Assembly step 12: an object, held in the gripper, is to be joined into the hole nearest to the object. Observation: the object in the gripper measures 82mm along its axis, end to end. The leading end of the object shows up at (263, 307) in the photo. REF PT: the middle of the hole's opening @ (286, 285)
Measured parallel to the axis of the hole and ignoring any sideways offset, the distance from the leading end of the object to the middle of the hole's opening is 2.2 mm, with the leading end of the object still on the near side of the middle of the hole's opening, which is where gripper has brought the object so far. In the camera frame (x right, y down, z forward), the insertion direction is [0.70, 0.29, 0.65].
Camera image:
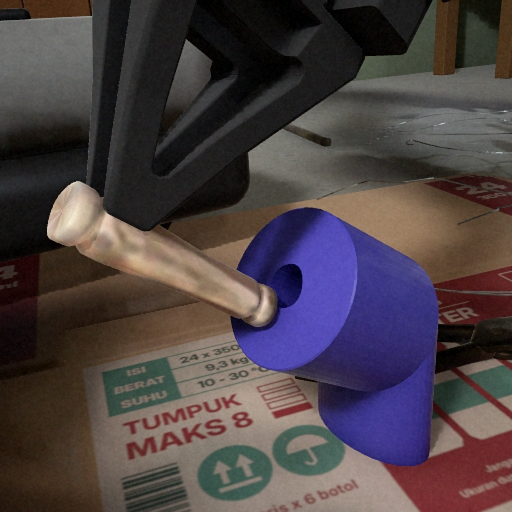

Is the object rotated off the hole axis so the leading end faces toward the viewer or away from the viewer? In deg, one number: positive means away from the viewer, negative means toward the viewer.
1
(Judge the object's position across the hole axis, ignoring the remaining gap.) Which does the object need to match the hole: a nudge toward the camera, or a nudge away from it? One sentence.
It needs a nudge toward the camera.
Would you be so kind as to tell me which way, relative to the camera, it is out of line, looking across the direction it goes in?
Away from the camera
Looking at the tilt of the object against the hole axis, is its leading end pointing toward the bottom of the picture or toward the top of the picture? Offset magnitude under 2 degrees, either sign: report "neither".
Down
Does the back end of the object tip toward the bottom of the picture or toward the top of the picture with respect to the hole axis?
Up
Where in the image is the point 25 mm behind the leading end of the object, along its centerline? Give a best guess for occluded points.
(214, 283)
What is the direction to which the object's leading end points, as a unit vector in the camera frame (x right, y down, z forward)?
[0.65, 0.38, 0.66]
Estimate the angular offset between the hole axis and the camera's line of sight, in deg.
45 degrees
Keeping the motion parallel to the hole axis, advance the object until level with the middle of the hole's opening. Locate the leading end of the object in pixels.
(267, 309)
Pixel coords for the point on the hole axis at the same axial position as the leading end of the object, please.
(282, 284)
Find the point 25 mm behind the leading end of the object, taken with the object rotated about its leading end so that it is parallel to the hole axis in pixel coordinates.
(211, 290)
